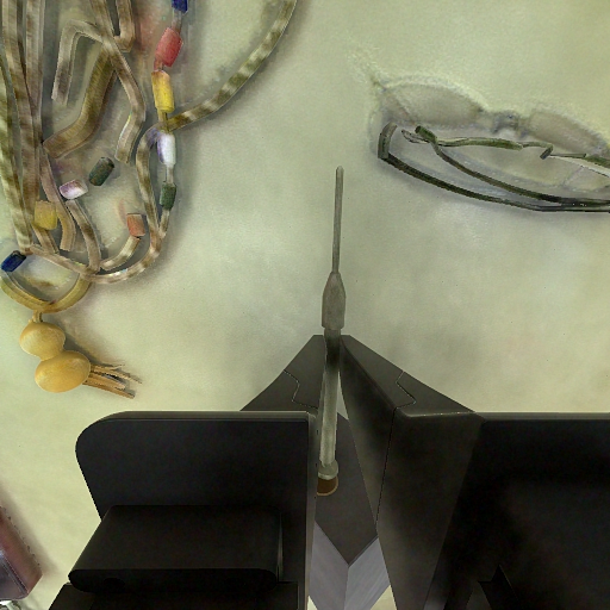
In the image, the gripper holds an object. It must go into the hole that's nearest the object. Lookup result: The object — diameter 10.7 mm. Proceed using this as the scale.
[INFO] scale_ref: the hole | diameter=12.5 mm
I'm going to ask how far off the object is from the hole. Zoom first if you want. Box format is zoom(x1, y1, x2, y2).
zoom(260, 420, 380, 540)
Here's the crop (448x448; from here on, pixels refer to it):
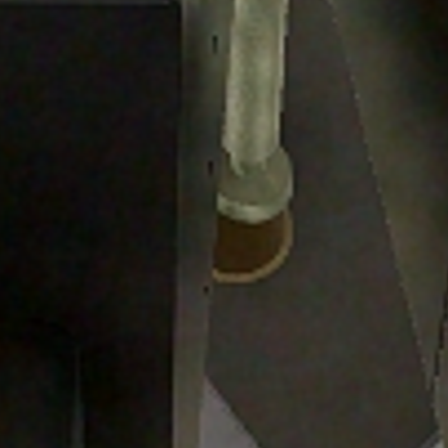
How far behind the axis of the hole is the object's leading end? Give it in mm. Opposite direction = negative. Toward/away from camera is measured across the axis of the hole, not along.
2.5
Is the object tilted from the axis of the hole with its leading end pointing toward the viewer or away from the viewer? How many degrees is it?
0 degrees
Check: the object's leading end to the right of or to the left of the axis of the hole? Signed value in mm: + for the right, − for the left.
1.6
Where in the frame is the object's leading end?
(246, 192)
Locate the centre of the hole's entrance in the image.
(231, 222)
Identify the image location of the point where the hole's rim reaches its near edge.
(228, 274)
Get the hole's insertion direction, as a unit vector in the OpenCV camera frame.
[-0.02, 0.95, 0.32]
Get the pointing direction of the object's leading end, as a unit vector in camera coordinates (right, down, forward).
[-0.01, 0.95, 0.32]
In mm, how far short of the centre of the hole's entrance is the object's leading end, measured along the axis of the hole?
2.1 mm
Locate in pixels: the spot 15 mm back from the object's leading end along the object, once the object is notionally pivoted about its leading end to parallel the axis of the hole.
(253, 92)
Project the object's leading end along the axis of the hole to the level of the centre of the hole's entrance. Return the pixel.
(246, 205)
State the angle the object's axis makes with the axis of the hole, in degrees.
1
